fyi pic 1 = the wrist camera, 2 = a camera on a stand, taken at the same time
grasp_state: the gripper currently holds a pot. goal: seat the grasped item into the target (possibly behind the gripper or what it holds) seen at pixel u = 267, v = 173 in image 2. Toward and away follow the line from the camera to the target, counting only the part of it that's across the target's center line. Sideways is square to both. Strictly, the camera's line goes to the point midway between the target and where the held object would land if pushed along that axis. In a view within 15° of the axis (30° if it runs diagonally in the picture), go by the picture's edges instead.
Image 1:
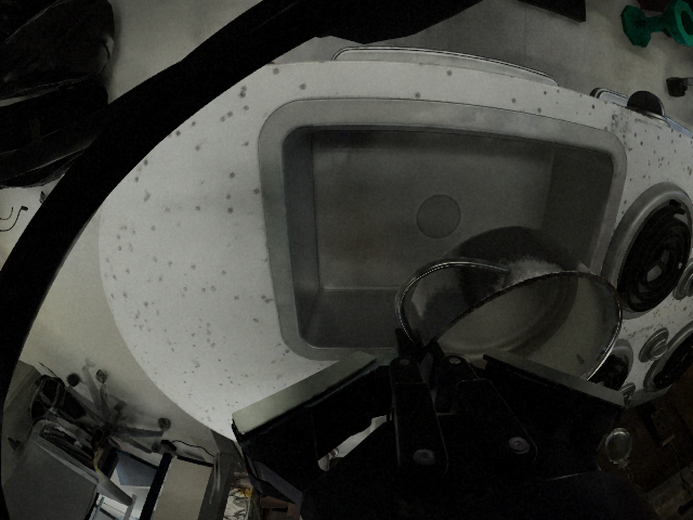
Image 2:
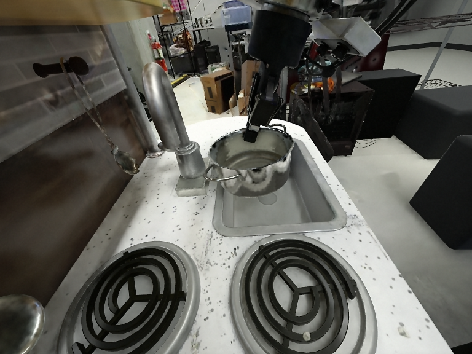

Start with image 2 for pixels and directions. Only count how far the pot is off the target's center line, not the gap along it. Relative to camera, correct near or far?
Far
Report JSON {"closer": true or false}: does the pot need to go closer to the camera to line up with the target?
{"closer": false}
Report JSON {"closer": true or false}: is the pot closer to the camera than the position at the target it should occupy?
{"closer": true}
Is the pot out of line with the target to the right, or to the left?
left
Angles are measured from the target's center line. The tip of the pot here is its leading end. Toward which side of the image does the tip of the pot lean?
Right
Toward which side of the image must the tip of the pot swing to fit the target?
Left
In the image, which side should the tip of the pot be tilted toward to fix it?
Left
